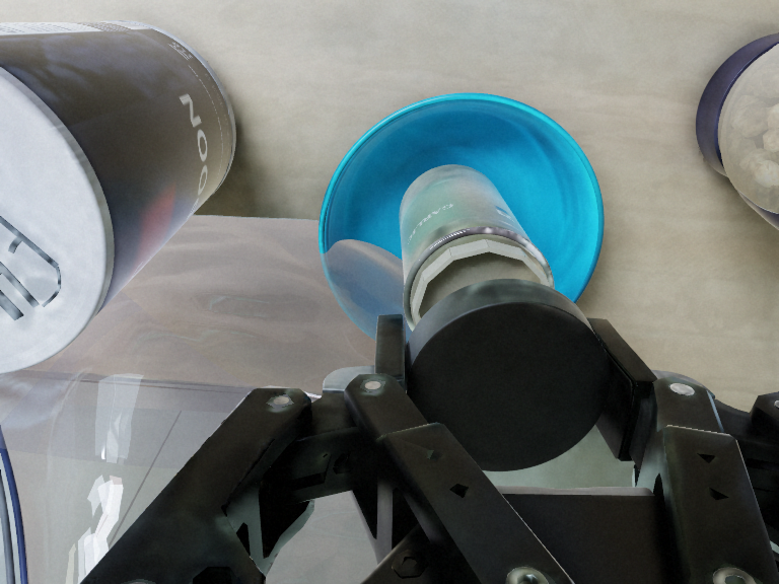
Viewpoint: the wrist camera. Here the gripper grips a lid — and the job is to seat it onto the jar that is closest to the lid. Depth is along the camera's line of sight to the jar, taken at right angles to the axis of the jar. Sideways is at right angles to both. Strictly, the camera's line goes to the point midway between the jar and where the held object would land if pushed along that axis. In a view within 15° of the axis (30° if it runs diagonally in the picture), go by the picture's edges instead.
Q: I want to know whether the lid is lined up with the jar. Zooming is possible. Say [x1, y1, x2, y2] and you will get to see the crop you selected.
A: [320, 240, 610, 530]
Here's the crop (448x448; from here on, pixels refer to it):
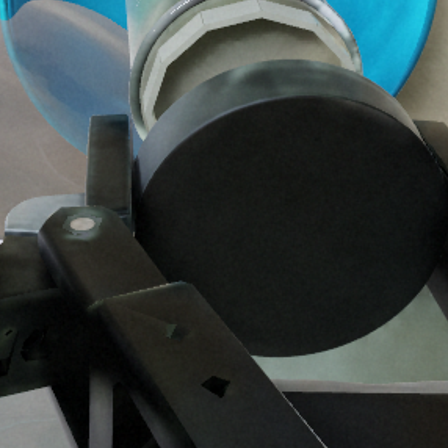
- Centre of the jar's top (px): (253, 113)
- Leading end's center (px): (277, 193)
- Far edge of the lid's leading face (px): (315, 304)
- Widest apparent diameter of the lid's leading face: 300 px
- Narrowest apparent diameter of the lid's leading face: 249 px
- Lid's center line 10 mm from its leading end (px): (288, 227)
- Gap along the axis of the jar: 33.9 mm
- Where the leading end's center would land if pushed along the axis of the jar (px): (246, 104)
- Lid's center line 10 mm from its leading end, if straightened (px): (288, 227)
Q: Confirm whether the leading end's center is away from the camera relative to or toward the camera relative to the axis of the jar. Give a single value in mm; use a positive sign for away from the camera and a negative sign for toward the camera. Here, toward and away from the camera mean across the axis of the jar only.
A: -2.4
